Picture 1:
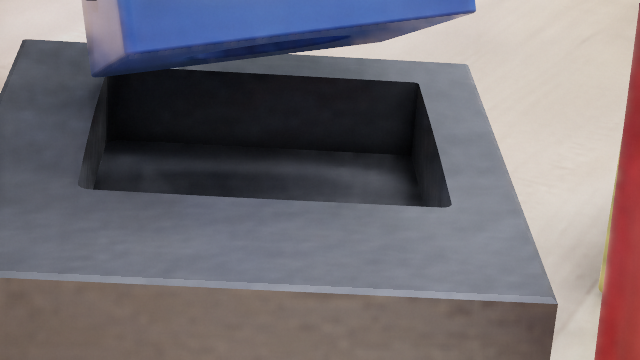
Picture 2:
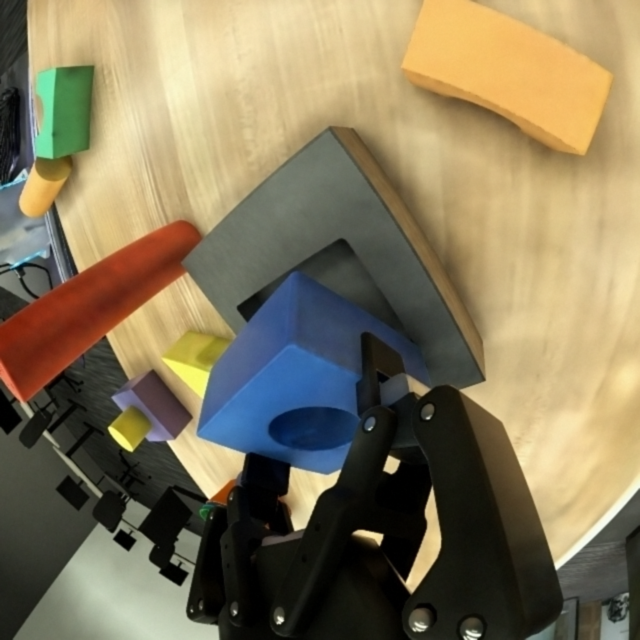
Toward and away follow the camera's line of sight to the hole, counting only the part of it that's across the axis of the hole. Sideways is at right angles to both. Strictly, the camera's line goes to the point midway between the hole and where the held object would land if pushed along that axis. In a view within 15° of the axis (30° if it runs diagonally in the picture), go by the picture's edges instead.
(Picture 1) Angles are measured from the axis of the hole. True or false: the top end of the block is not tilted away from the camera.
False

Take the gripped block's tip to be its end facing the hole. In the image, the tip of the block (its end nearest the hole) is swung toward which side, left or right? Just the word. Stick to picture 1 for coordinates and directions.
right

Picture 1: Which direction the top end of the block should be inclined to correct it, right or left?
It should be inclined to the right.
